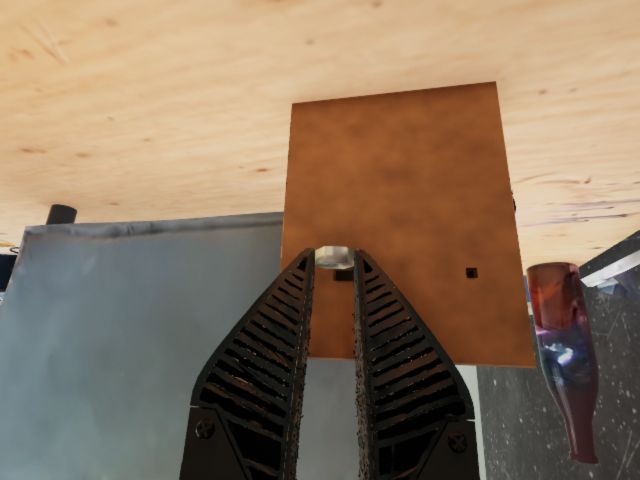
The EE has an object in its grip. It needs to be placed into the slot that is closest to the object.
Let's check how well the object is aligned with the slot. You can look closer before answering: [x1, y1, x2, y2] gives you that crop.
[300, 240, 400, 340]
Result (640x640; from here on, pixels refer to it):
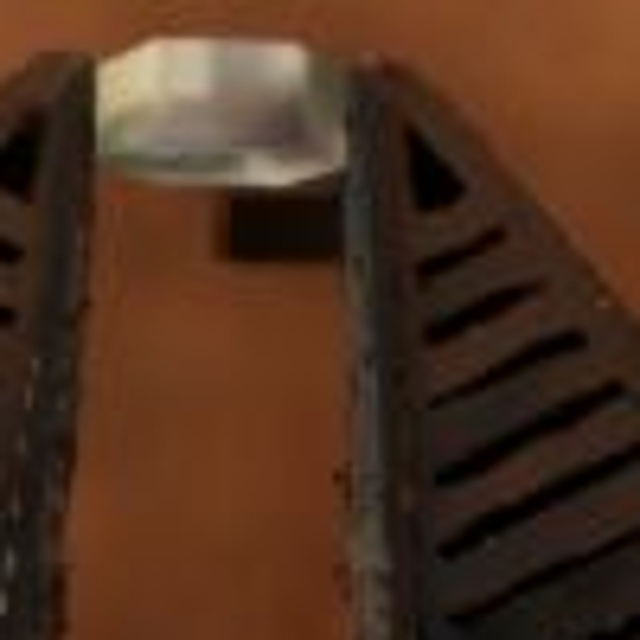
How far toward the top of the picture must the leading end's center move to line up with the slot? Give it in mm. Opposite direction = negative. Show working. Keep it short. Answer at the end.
Leading end at [218, 139], slot at [314, 216]
Gap along the axis ≈ 34.9 mm
Pushed straight in, it lands at [302, 266]
Its miss has a component of 49.3 px toward the bottom of the picture
Scale that way ≈ 14.28 px/mm
Offset = 49.3 / 14.28 = 3.5 mm
Answer: 3.5
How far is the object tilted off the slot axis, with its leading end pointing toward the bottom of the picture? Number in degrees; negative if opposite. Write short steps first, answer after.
Leading end at [218, 139]
10 mm back along its center line: [223, 95]
If it were straight, that would be at [186, 90]
The difference has a component of 6.5 px toward the bottom of the picture
At about 19.16 px/mm, that's 6.5 / 19.16 = 0.3 mm
Its rear end leans asin(0.3 / 10) = 2° that way, so its leading end points toward the top of the picture
Answer: -2
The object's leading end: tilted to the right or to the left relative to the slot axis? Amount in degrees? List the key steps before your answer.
Leading end at [218, 139]
10 mm back along its center line: [223, 95]
If it were straight, that would be at [186, 90]
The difference has a component of 36.5 px to the right
At about 19.65 px/mm, that's 36.5 / 19.65 = 1.9 mm
Its rear end leans asin(1.9 / 10) = 11° that way, so its leading end points to the left
Answer: 11 degrees left
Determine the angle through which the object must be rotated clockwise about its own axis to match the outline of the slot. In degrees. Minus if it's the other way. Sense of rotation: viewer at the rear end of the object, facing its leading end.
0
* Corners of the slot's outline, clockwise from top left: [214, 174], [417, 172], [417, 259], [212, 260]
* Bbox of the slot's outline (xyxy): [212, 172, 417, 260]
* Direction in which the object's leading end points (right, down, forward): [0.02, 0.28, 0.96]
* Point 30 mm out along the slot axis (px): [248, 101]
